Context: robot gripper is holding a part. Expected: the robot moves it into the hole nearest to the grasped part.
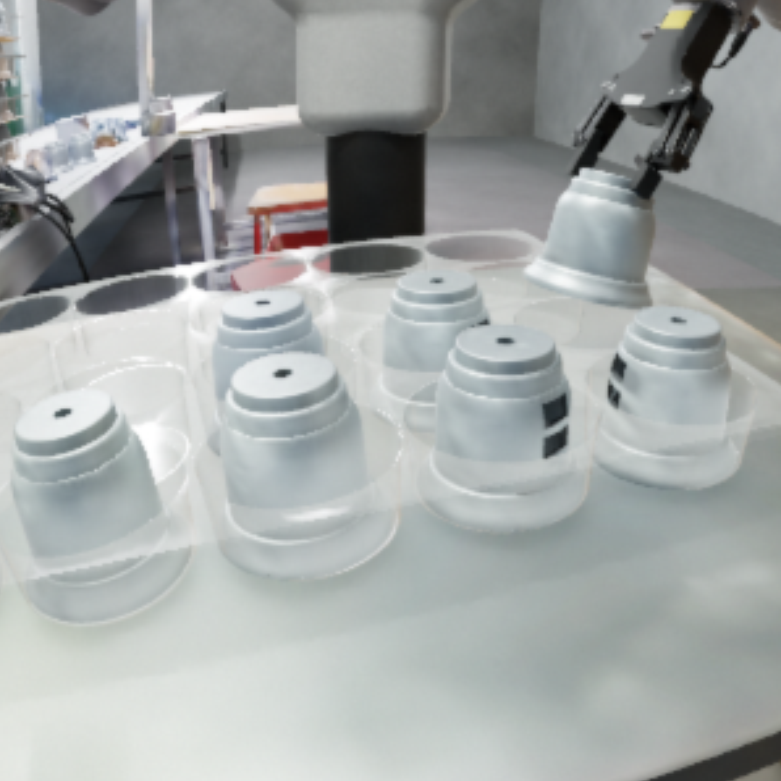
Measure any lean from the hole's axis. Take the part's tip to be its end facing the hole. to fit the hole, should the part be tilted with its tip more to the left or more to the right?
right

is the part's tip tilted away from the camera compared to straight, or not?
no
